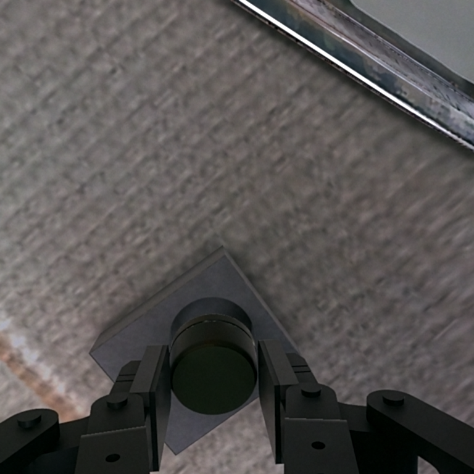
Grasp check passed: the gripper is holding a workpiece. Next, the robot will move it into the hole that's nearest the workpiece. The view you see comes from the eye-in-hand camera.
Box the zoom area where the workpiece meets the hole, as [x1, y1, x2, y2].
[130, 240, 330, 440]
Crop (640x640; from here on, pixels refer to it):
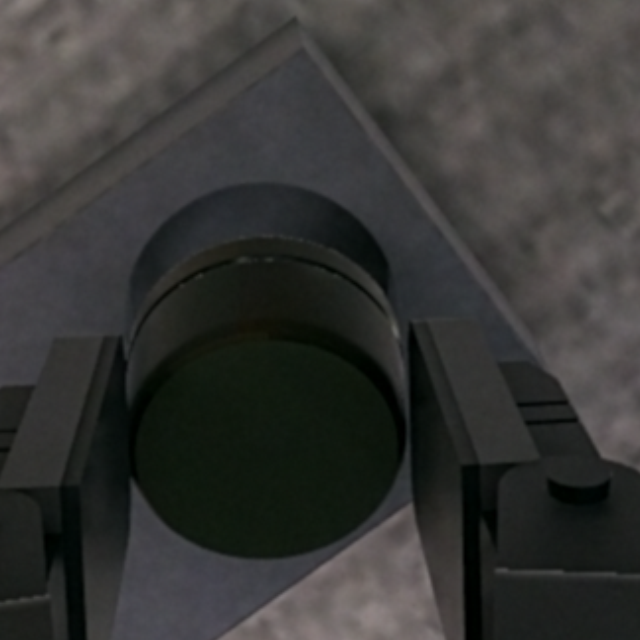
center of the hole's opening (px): (261,314)
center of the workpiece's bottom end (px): (265,352)
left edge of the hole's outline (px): (123,324)
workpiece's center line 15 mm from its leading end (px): (266,433)
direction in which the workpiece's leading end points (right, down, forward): [-0.06, -0.34, 0.94]
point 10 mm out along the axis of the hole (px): (263,344)
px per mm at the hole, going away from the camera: 7.3
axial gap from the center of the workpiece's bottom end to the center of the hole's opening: 20 mm
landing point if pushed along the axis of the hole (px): (261,290)
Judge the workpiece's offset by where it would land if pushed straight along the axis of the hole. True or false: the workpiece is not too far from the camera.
True
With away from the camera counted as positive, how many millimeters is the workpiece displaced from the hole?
-3 mm
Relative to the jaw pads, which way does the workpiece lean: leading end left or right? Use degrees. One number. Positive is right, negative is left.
+0.5
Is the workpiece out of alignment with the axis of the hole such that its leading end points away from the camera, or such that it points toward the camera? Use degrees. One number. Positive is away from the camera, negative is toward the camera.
-10.7
